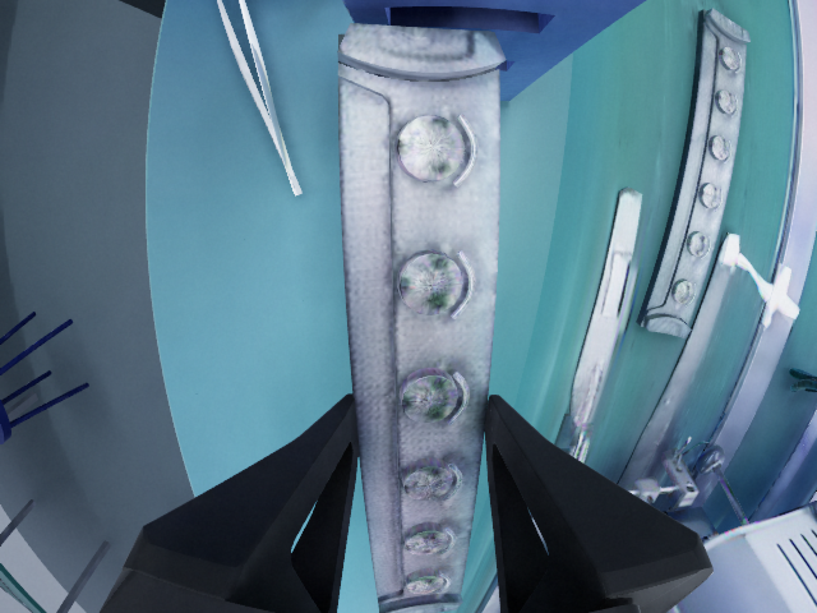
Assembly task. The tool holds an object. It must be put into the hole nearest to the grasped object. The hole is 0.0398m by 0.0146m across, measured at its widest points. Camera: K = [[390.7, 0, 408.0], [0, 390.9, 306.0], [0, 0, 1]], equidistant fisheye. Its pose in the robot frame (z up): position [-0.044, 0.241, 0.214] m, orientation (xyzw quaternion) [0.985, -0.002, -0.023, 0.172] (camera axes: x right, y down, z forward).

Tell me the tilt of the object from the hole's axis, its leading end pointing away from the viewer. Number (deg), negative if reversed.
1

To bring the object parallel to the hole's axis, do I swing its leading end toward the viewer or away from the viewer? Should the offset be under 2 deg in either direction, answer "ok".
ok

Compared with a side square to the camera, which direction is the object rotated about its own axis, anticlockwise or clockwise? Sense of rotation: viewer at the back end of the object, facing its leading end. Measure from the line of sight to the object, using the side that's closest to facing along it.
clockwise

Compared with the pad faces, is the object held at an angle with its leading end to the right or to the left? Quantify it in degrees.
0 deg

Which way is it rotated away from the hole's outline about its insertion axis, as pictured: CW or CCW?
CW

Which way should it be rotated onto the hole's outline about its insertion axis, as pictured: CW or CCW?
CCW

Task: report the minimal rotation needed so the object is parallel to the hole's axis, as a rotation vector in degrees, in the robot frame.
[1, 0, 0]

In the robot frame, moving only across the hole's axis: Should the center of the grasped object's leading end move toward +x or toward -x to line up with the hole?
+x

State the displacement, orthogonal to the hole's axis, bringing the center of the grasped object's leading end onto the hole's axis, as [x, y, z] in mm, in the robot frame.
[12.2, 0.0, -0.3]

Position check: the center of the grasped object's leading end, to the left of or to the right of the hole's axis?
left

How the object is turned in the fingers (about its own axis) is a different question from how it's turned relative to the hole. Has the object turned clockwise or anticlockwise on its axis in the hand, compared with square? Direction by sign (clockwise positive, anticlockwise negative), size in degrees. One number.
11

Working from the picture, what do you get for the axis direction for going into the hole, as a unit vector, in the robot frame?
[0.00, 1.00, 0.00]

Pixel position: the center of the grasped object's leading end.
x=419, y=34

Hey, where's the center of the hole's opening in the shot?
x=468, y=18

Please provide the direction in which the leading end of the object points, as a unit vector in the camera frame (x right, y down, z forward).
[-0.01, -0.95, -0.32]

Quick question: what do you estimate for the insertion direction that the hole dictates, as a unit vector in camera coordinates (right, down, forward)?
[-0.01, -0.94, -0.34]

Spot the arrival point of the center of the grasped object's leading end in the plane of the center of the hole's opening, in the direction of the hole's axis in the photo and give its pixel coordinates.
x=418, y=17

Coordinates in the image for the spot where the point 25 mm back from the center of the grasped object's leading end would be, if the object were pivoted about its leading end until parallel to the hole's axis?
x=420, y=129
